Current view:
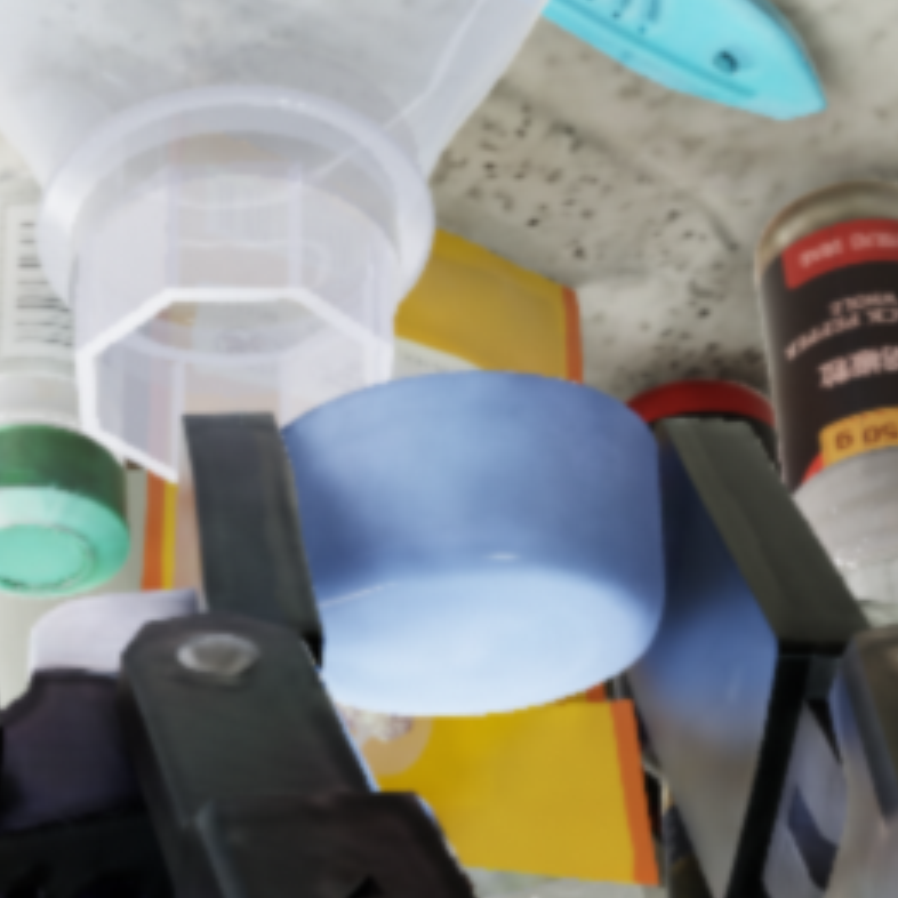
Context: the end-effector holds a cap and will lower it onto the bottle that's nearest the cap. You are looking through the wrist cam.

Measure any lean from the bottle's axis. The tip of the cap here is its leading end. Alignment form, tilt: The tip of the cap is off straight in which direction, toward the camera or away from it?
The tip is off straight by 7° toward the camera.
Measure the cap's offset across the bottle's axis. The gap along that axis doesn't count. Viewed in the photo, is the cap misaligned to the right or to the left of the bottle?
Right
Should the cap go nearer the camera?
Yes
